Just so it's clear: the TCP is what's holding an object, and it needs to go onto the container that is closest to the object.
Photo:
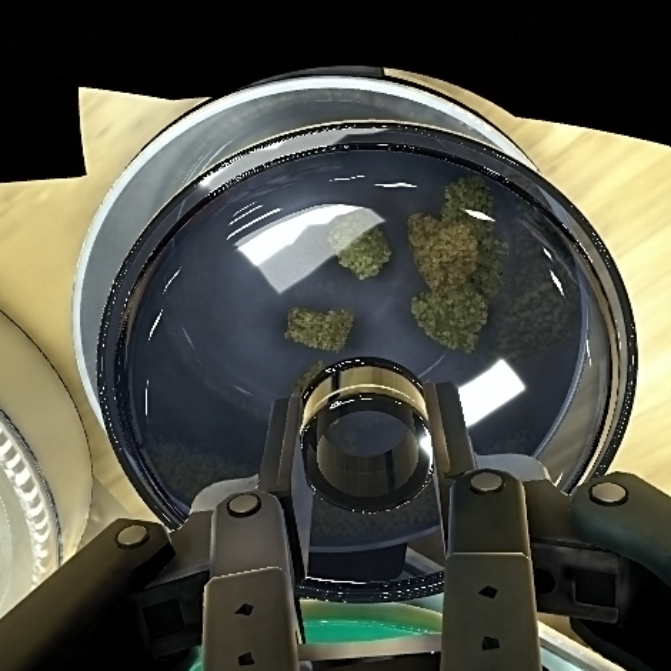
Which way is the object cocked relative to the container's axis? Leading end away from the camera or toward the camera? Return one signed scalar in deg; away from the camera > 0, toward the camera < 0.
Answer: 0

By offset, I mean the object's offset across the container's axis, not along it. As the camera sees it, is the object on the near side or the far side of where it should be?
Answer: the far side

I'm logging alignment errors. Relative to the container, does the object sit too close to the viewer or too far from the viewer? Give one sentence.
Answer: It sits too far from the viewer.
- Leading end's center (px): x=363, y=391
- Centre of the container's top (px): x=328, y=348
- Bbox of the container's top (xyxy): [70, 76, 591, 553]
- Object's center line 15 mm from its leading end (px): x=365, y=424
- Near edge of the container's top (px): x=315, y=76
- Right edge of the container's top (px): x=591, y=338
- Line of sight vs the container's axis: 25°
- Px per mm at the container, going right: 4.2
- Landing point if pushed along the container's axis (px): x=362, y=374
